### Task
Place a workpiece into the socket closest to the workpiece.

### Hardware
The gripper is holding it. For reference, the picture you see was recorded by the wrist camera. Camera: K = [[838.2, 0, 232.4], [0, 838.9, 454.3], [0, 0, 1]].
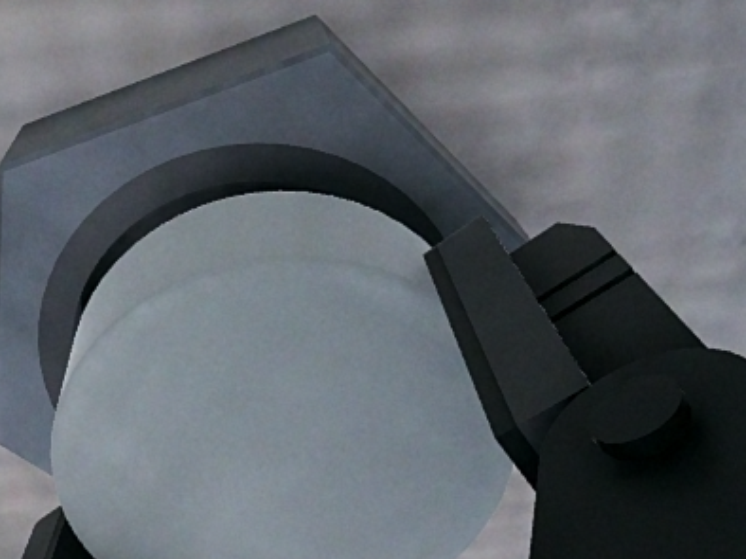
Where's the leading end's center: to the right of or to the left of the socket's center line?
right
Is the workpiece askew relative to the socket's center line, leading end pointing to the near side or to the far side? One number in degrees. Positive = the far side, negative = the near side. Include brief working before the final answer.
Leading end at [274, 385]
10 mm back along its center line: [279, 433]
If it were straight, that would be at [279, 432]
The difference has a component of 0.9 px to the far side
At about 6.98 px/mm, that's 0.9 / 6.98 = 0.1 mm
Its tail end leans asin(0.1 / 10) = 1° that way, so its leading end points to the near side
Final answer: -1
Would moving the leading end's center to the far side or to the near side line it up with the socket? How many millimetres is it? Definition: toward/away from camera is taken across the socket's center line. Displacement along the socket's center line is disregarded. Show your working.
Leading end at [274, 385], socket at [253, 360]
Gap along the axis ≈ 18.1 mm
Pushed straight in, it lands at [266, 317]
Its miss has a component of 42.2 px to the near side
Scale that way ≈ 6.05 px/mm
Offset = 42.2 / 6.05 = 7.0 mm
Final answer: 7.0 mm to the far side
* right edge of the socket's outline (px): [435, 342]
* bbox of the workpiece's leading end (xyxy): [73, 188, 476, 532]
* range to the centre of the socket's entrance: 12.5 cm
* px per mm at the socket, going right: 6.8
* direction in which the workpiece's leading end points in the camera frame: [-0.02, -0.62, 0.79]
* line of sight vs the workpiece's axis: 34°
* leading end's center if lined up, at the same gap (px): [259, 432]
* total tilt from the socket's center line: 1°
